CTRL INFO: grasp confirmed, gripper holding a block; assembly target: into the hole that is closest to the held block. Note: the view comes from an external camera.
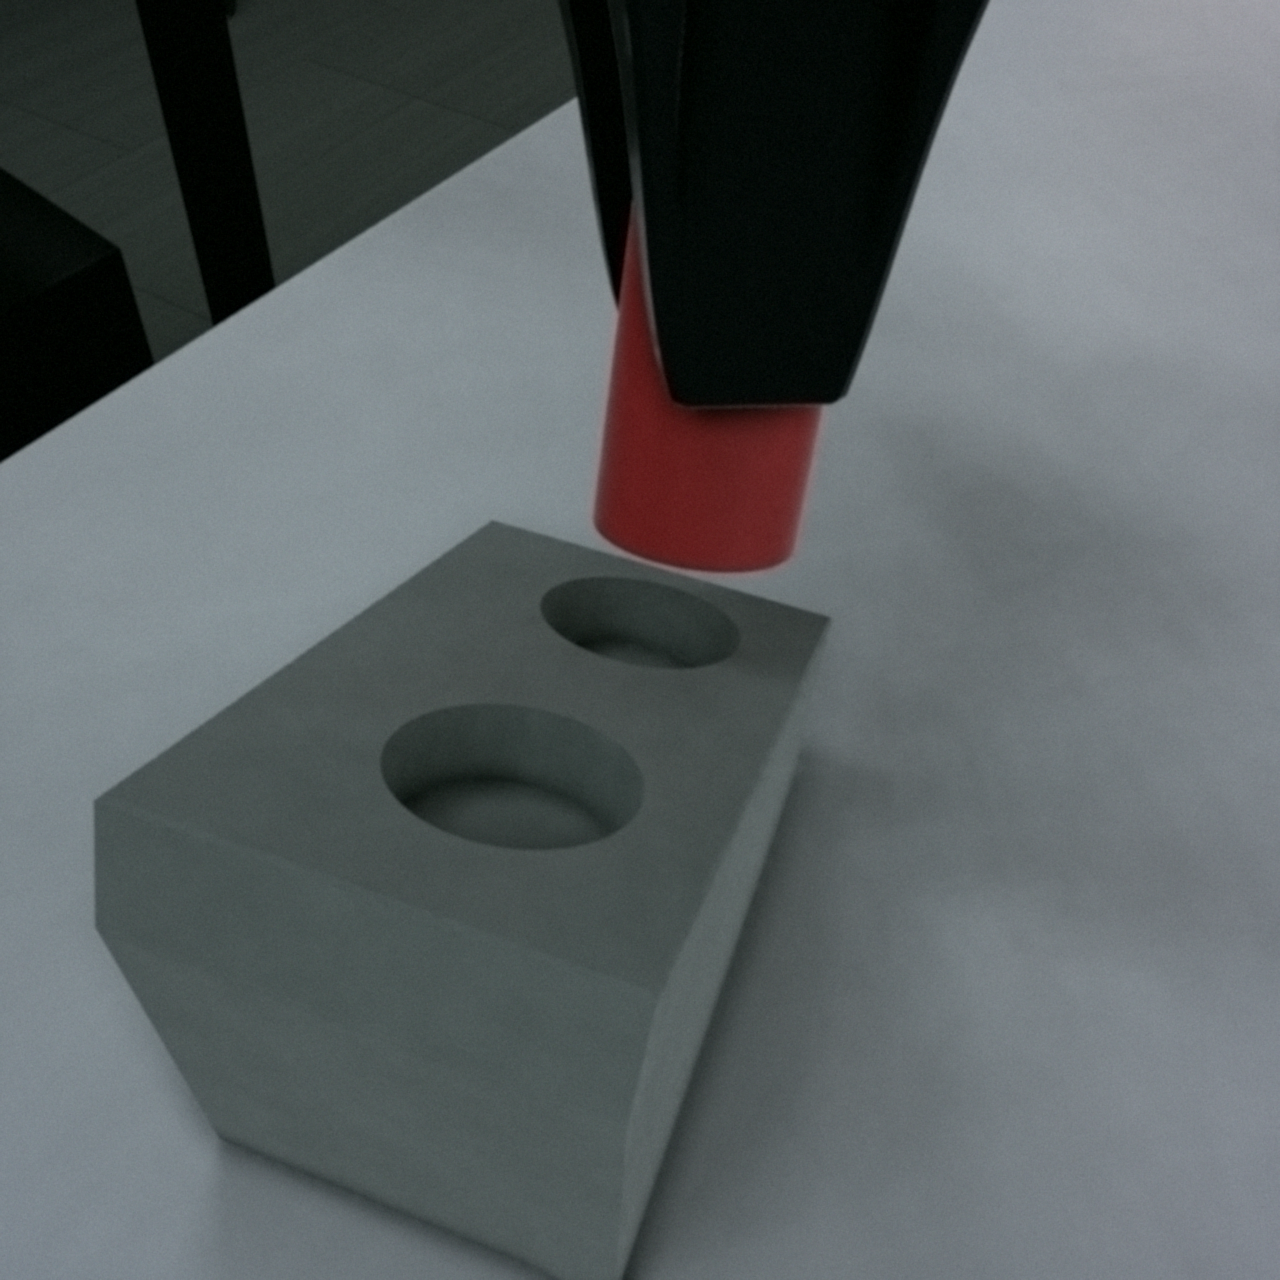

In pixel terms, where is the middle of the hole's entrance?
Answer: [641, 619]

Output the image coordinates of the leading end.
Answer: [693, 535]

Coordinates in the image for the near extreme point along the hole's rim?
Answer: [630, 664]

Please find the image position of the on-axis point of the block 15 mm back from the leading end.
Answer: [710, 428]

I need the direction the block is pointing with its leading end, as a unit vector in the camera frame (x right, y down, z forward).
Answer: [-0.13, 0.90, 0.42]

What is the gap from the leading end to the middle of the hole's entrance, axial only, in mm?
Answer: 14.7 mm

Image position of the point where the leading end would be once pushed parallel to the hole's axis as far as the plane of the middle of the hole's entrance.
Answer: [673, 631]

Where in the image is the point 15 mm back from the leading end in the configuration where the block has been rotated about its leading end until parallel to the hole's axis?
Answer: [715, 429]

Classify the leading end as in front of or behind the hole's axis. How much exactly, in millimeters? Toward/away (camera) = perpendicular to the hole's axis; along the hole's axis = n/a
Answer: in front, 1.6 mm

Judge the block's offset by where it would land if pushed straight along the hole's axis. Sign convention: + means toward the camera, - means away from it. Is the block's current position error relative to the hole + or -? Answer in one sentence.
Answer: The error is +.

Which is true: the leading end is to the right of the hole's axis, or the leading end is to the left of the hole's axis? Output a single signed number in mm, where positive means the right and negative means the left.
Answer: 4.8

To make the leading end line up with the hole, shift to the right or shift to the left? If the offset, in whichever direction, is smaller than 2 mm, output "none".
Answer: left

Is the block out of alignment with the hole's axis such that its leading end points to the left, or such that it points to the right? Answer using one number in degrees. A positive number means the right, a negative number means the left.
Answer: 3

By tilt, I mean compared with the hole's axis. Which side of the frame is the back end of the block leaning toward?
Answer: Left
